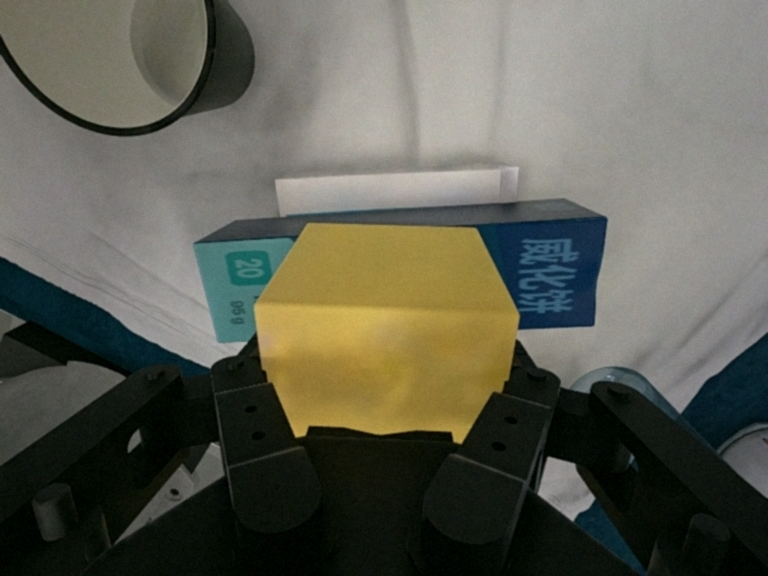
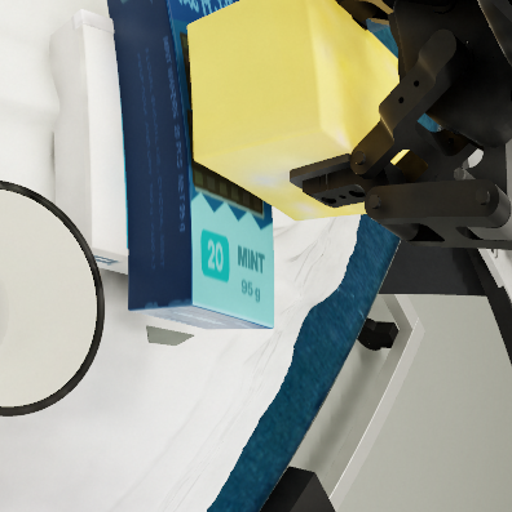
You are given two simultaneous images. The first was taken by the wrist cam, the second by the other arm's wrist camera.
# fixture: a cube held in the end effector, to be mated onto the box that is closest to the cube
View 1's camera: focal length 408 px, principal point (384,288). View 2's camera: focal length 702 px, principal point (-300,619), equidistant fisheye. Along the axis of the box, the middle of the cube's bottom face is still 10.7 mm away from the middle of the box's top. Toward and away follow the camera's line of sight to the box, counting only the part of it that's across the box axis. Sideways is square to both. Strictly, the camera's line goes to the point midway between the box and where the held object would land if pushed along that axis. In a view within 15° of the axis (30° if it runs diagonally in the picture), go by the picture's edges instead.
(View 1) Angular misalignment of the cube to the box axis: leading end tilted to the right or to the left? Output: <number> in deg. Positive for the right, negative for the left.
-1

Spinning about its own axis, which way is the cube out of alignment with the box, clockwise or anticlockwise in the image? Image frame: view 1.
It's out clockwise.

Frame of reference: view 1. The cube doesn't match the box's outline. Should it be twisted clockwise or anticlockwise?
anticlockwise

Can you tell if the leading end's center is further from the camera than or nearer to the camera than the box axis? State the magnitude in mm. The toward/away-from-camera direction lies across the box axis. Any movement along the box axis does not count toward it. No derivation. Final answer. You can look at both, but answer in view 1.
Further, 2.6 mm

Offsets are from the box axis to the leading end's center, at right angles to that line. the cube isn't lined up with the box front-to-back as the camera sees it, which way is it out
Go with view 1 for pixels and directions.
back, away from the camera

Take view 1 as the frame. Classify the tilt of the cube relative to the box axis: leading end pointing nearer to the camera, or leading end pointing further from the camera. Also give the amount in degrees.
Nearer, 5°

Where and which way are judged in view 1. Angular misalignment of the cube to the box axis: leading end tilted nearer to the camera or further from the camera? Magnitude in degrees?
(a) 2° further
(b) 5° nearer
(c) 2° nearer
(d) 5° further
b
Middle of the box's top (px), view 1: (396,286)
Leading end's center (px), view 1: (389,299)
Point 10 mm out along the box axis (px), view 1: (395,294)
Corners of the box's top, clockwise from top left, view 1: (190,242), (610,216), (595,328), (216,344)
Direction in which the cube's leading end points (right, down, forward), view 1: [0.03, -0.44, 0.90]
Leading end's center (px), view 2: (245,123)
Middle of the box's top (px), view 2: (227,120)
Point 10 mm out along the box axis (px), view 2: (240,115)
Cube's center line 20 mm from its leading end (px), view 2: (277,114)
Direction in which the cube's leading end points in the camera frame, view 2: [-0.09, -0.32, 0.94]
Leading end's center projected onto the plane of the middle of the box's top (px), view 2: (231,128)
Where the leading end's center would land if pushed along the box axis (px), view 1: (389,290)
